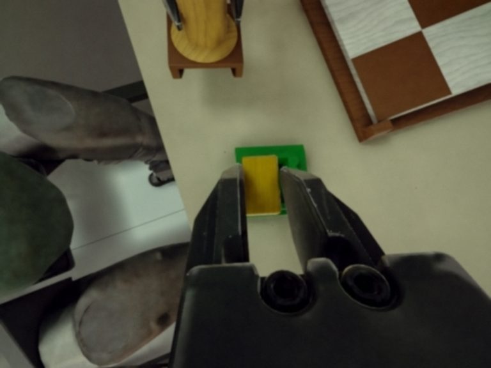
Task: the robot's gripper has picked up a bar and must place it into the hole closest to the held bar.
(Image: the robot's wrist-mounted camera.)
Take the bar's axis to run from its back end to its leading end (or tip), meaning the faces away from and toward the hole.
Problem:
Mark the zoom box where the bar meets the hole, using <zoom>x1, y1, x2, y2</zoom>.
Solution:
<zoom>190, 130, 320, 260</zoom>
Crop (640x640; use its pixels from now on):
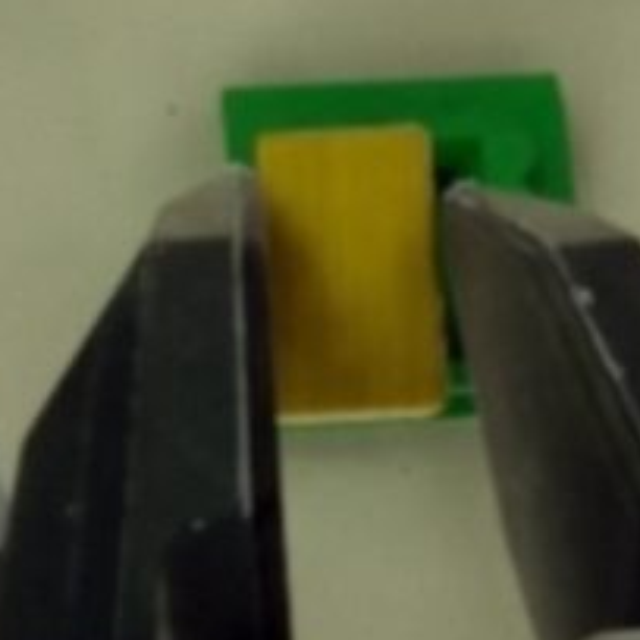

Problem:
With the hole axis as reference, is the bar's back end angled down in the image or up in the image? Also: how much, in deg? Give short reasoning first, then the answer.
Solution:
Leading end at (341, 291)
10 mm back along its center line: (347, 275)
If it were straight, that would be at (356, 276)
The difference has a component of 1.2 px up in the image
At about 10.65 px/mm, that's 1.2 / 10.65 = 0.1 mm
Its back end leans asin(0.1 / 10) = 1° that way, so its leading end points down in the image
Answer: Up, 1 deg

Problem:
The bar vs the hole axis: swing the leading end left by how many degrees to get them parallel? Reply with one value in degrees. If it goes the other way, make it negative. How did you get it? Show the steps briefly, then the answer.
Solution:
Leading end at (341, 291)
10 mm back along its center line: (347, 275)
If it were straight, that would be at (356, 276)
The difference has a component of 9.1 px left
At about 10.68 px/mm, that's 9.1 / 10.68 = 0.9 mm
Its back end leans asin(0.9 / 10) = 5° that way, so its leading end points right
Answer: 5

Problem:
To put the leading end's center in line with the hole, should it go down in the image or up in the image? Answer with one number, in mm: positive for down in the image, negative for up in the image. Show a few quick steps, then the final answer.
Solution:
Leading end at (341, 291), hole at (422, 249)
Gap along the axis ≈ 21.0 mm
Pushed straight in, it lands at (318, 315)
Its miss has a component of 67.2 px down in the image
Scale that way ≈ 8.27 px/mm
Offset = 67.2 / 8.27 = 8.1 mm
Answer: -8.1

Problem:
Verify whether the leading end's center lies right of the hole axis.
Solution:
No

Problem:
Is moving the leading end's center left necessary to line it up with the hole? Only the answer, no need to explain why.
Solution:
No

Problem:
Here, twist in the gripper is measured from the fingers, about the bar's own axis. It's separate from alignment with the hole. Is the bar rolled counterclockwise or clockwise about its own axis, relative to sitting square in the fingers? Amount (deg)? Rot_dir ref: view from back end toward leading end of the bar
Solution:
0 deg

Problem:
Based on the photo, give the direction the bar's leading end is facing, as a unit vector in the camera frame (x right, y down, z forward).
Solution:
[0.01, 0.17, 0.99]
